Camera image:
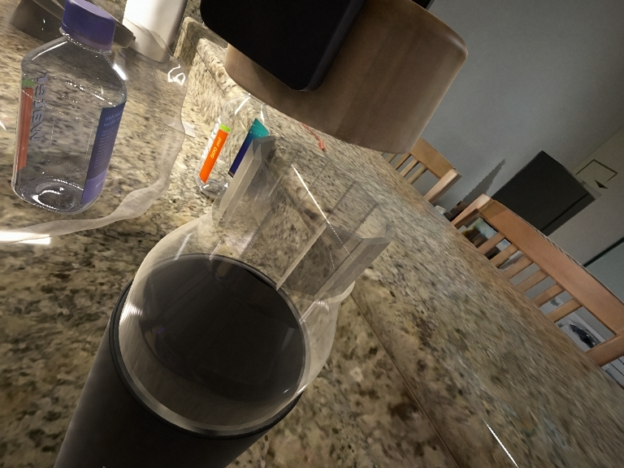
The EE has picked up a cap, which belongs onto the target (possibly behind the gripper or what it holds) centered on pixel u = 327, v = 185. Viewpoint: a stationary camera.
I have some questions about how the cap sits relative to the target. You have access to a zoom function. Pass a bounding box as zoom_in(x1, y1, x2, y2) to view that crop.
zoom_in(110, 0, 480, 370)
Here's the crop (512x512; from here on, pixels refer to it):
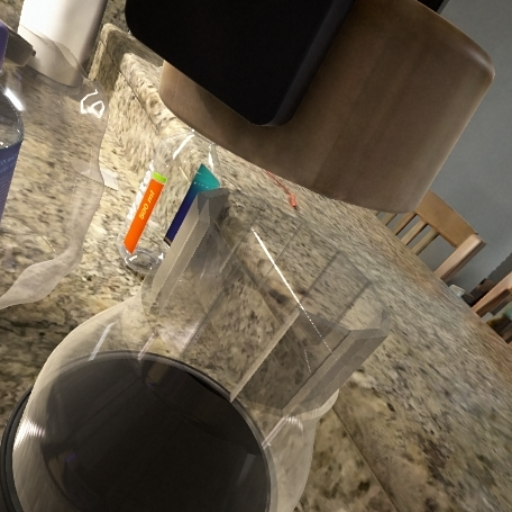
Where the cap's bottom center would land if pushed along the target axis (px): (255, 211)
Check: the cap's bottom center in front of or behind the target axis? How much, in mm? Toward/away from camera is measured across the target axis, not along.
7.0 mm behind
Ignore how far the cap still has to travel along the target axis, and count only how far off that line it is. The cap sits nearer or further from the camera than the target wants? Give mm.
Further, 7.0 mm.
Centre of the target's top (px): (300, 256)
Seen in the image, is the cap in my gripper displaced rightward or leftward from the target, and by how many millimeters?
Leftward, 12.0 mm
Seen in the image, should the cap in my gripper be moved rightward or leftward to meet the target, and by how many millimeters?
Rightward, 12.0 mm
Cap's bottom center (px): (294, 148)
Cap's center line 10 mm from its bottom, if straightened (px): (326, 95)
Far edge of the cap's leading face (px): (310, 134)
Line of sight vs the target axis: 72°
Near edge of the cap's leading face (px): (265, 172)
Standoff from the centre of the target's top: 14.0 mm
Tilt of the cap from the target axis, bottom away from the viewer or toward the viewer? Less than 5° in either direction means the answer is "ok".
ok
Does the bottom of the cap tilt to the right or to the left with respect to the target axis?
Right
